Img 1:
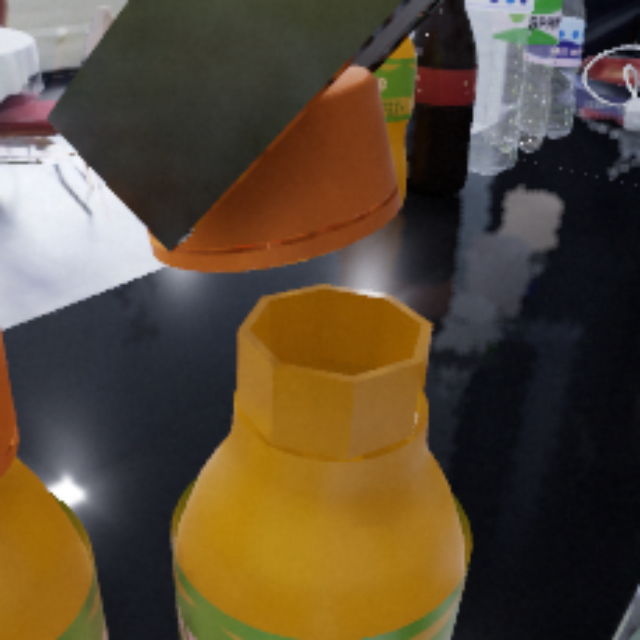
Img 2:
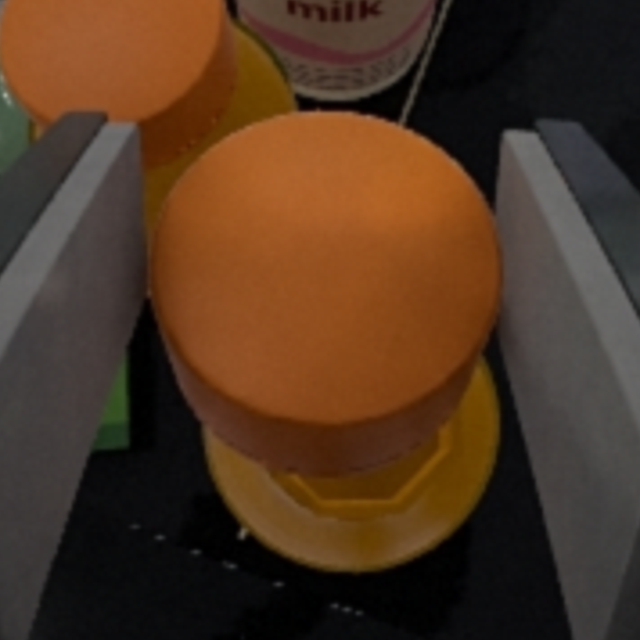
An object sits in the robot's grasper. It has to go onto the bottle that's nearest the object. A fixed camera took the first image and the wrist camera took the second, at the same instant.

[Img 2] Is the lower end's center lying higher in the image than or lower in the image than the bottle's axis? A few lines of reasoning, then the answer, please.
Lower end at [324, 328], bottle at [358, 412]
Gap along the axis ≈ 15.7 mm
Pushed straight on, it lands at [325, 346]
Its miss has a component of 66.1 px toward the top of the picture
Scale that way ≈ 8.24 px/mm
Offset = 66.1 / 8.24 = 8.0 mm
=> Higher
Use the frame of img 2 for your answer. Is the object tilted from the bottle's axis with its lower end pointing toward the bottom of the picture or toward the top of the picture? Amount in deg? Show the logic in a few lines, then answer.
Lower end at [324, 328]
10 mm back along its center line: [325, 288]
If it were straight, that would be at [323, 314]
The difference has a component of 26.3 px toward the top of the picture
At about 10.41 px/mm, that's 26.3 / 10.41 = 2.5 mm
Its top leans asin(2.5 / 10) = 14° that way, so its lower end points toward the bottom of the picture
=> 14 deg down
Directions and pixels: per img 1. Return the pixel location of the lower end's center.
[276, 226]
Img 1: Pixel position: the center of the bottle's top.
[337, 328]
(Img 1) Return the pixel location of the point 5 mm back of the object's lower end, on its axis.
[268, 189]
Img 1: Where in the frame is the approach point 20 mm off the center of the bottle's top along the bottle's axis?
[346, 193]
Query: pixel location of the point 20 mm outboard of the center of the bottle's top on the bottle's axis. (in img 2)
[363, 402]
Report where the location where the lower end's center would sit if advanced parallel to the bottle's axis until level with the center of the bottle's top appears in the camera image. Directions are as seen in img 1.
[272, 331]
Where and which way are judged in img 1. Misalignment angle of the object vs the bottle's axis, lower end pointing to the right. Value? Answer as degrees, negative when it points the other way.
+14
